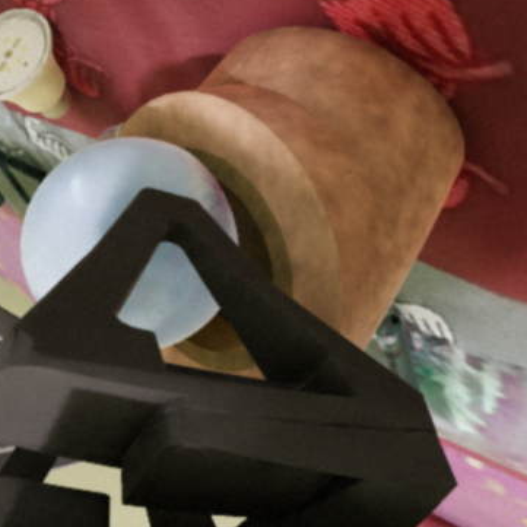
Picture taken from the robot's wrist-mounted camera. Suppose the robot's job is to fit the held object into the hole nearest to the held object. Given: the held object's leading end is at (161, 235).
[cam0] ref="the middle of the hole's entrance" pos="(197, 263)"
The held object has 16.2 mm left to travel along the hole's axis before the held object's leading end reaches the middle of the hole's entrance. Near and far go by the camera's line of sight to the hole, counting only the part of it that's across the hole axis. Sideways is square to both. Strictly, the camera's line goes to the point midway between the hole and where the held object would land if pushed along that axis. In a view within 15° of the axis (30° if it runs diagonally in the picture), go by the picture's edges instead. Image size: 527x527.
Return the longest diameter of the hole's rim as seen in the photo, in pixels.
190

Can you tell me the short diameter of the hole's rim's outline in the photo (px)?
126

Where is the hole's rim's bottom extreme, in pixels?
(229, 354)

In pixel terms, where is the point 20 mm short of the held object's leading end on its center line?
(109, 251)

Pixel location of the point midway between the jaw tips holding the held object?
(137, 276)

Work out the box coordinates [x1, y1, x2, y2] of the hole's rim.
[136, 170, 272, 352]

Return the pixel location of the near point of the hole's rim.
(265, 241)

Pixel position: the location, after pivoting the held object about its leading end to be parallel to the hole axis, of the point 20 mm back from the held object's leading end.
(105, 252)

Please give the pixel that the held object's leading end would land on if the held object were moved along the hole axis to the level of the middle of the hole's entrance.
(201, 221)

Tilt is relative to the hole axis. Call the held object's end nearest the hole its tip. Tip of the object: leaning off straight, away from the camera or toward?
Away

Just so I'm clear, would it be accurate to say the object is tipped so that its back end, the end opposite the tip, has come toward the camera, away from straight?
Yes

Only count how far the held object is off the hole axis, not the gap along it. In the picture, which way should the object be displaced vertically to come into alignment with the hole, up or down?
Down

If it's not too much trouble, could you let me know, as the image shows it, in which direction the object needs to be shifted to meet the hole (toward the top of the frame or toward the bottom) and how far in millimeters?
Toward the bottom of the frame, 12 mm

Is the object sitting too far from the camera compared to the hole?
No
